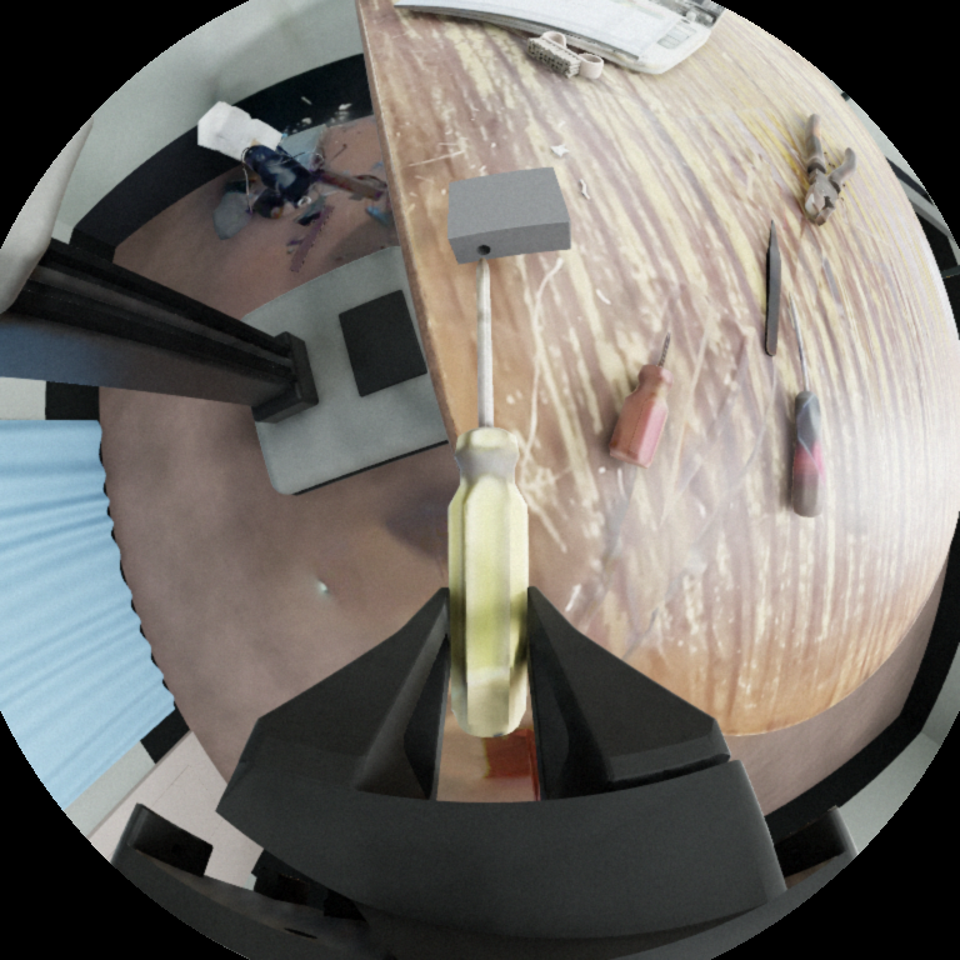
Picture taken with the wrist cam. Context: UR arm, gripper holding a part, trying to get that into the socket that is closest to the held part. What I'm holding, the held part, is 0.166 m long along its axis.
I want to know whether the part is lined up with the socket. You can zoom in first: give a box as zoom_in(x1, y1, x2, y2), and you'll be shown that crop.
zoom_in(420, 230, 550, 360)
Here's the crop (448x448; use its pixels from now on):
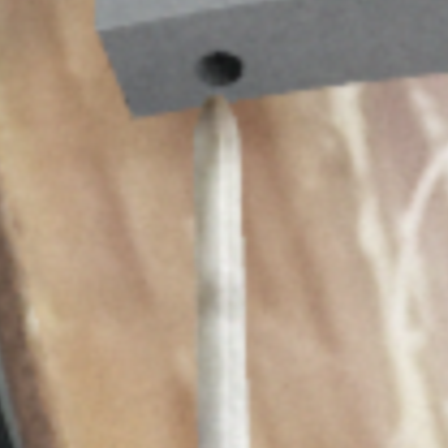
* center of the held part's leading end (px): (215, 97)
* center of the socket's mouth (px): (218, 69)
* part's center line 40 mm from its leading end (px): (220, 403)
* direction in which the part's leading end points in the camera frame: [-0.01, -0.99, 0.12]
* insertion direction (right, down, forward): [-0.04, -0.98, 0.19]
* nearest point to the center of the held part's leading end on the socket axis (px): (221, 107)
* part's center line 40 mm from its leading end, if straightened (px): (231, 388)
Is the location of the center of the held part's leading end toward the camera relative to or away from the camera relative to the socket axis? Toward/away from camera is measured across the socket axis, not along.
toward
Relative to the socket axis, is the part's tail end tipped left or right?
left
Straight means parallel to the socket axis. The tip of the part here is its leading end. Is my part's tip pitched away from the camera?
No.
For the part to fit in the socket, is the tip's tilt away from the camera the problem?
No
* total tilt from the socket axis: 4°
